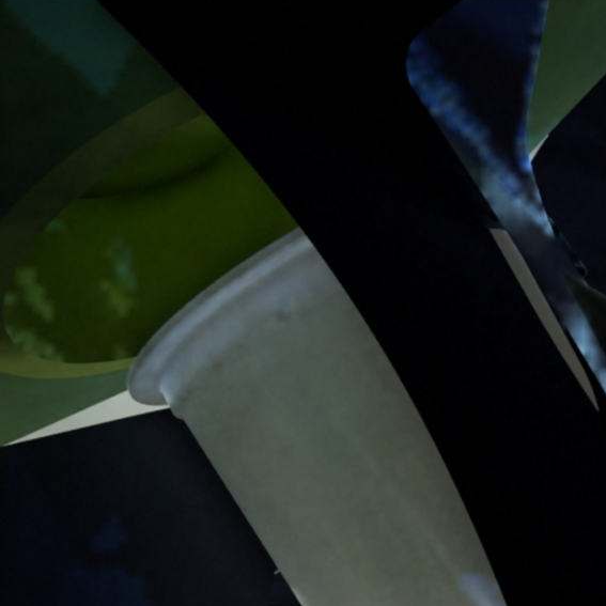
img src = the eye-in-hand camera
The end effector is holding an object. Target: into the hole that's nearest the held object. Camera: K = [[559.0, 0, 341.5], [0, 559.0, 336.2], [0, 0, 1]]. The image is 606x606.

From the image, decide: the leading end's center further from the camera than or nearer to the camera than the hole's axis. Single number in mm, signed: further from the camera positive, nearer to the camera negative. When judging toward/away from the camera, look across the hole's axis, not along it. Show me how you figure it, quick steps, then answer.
Leading end at [328, 297], hole at [251, 246]
Gap along the axis ≈ 8.2 mm
Pushed straight in, it lands at [296, 241]
Its miss has a component of 18.2 px further from the camera
Scale that way ≈ 3.0 px/mm
Offset = 18.2 / 3.0 = 6.1 mm
Answer: 6.1
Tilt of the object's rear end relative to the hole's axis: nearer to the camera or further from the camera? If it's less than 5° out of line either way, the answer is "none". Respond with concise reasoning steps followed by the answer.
If it were straight, the object would be seen about 77° from end-on
It's seen about 76° from end-on
Its rear end leans 77 - 76 = 1° nearer to the camera, so its leading end points further from the camera
Answer: none
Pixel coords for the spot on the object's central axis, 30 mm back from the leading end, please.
[458, 518]
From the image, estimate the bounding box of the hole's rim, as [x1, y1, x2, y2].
[3, 68, 447, 362]
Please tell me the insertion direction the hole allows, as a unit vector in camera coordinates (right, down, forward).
[-0.50, -0.85, 0.16]
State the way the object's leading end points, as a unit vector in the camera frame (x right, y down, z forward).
[-0.49, -0.85, 0.16]
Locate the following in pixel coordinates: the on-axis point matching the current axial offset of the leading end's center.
[286, 307]
